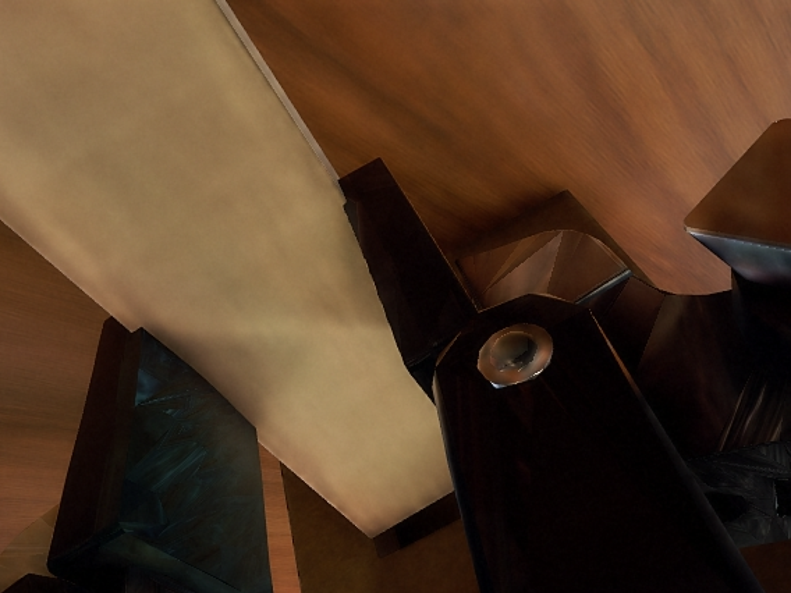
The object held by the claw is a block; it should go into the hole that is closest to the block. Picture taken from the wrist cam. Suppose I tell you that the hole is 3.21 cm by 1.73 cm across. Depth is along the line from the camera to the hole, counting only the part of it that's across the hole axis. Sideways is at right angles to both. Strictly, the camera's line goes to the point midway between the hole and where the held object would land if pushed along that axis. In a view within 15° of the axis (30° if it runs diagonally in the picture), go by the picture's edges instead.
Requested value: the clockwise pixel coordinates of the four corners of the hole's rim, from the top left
(357, 478), (500, 403), (539, 478), (378, 560)

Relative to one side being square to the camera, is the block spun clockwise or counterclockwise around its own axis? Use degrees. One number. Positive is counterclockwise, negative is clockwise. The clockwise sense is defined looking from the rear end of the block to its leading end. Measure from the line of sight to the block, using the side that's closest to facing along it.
-15

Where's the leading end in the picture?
(430, 468)

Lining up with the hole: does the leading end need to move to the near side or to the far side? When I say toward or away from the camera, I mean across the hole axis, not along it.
near side

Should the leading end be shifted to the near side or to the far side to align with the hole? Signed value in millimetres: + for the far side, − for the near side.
-1.9

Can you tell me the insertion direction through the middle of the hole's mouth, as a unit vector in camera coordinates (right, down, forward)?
[0.35, 0.57, 0.74]

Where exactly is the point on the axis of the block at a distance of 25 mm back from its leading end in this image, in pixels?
(362, 389)

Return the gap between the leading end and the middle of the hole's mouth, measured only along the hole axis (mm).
2.3

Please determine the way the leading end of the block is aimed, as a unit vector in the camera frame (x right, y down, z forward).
[0.43, 0.65, 0.63]

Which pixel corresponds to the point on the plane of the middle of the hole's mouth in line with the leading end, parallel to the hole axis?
(434, 473)

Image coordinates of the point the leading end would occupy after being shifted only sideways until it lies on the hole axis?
(438, 473)

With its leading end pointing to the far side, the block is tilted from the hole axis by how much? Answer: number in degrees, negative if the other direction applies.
-9

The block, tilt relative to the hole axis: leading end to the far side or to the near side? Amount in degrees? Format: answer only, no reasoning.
9° to the near side

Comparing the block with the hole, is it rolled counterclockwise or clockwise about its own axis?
counterclockwise

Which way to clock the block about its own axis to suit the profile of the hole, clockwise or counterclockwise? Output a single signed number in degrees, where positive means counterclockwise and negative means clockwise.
-3

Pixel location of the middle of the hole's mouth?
(442, 478)
